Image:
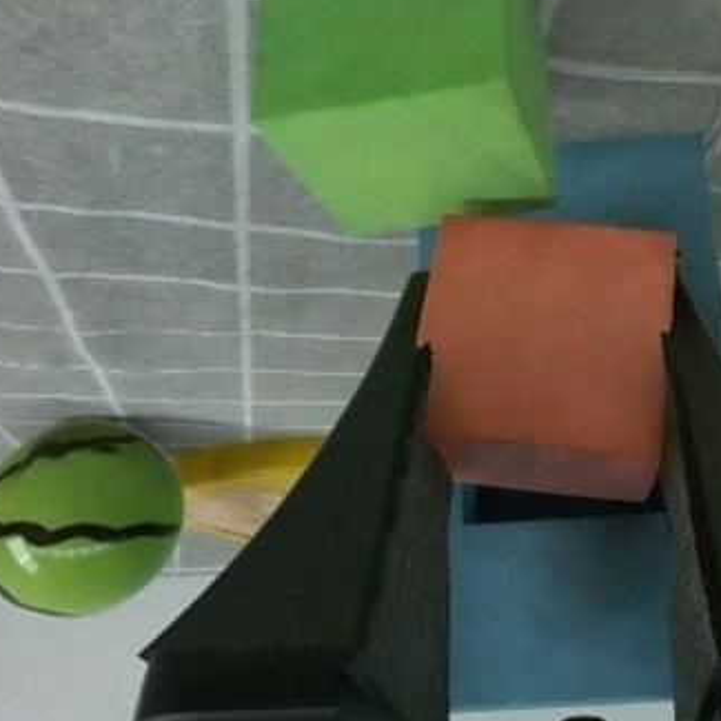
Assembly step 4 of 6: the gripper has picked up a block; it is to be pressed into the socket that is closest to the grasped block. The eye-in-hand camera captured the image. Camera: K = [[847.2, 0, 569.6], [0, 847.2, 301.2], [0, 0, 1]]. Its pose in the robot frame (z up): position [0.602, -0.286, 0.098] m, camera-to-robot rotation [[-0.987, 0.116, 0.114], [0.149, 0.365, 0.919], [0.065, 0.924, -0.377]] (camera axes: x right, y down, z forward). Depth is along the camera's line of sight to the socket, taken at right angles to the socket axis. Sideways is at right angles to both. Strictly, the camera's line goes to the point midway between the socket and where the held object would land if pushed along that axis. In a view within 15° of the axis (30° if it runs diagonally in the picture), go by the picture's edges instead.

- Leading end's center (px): (554,397)
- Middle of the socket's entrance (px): (560,419)
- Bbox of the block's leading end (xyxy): [441, 301, 659, 503]
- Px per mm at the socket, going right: 5.5
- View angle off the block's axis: 17°
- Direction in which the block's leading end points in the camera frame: [0.02, 0.39, 0.92]
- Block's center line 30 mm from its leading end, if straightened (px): (523,343)
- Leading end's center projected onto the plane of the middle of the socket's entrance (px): (559,405)
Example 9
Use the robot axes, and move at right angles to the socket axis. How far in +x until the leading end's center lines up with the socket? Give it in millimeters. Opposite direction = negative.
0
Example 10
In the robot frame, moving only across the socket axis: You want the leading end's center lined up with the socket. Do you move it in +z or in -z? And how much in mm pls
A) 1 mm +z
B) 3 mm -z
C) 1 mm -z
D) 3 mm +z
D
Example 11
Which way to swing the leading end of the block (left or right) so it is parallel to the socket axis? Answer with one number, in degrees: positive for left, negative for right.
-6
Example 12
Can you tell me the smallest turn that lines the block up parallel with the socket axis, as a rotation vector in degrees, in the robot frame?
[-1, 0, 6]
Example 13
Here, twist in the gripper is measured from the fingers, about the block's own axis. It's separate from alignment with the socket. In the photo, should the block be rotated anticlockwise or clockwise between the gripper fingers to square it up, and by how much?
It should be rotated 8° anticlockwise between the fingers.
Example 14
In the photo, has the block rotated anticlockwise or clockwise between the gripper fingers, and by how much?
It has rotated 8° clockwise between the fingers.
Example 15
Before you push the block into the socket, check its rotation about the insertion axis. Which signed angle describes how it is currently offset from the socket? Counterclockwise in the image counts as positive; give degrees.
-9°
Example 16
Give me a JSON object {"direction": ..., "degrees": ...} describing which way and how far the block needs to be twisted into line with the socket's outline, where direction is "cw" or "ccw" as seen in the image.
{"direction": "ccw", "degrees": 9}
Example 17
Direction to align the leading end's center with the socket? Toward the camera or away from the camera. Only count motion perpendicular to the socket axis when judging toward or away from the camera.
Toward
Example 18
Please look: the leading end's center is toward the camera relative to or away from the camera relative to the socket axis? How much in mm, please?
Away, 2 mm
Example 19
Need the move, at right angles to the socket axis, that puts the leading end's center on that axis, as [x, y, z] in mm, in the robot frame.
[-0.1, 0.0, 2.6]
